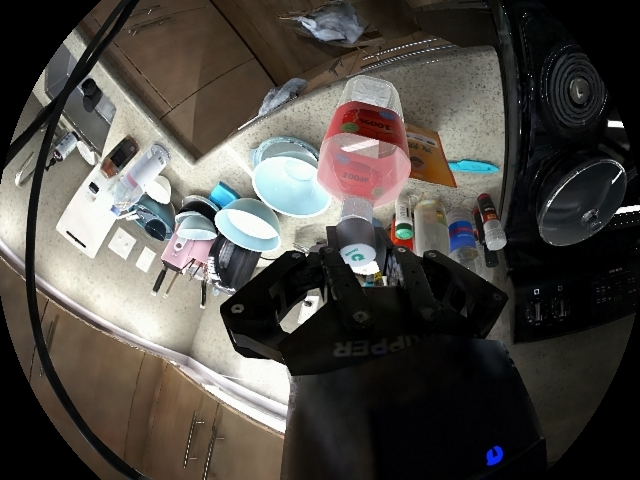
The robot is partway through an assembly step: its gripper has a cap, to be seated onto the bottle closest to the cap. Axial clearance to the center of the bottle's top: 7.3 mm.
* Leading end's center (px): (353, 232)
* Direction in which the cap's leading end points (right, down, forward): [0.00, -0.75, 0.66]
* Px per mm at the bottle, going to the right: 1.2
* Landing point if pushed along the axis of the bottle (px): (354, 225)
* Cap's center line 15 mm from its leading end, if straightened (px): (350, 248)
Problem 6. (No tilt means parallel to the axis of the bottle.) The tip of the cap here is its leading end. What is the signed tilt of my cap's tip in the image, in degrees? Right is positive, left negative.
-12°
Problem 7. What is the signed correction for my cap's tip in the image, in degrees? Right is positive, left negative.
12°
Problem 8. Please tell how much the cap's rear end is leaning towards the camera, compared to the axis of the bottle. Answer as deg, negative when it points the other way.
8
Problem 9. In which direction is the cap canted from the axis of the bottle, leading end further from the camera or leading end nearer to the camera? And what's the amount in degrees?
8° further
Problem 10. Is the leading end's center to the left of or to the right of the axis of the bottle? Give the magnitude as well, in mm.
0 mm
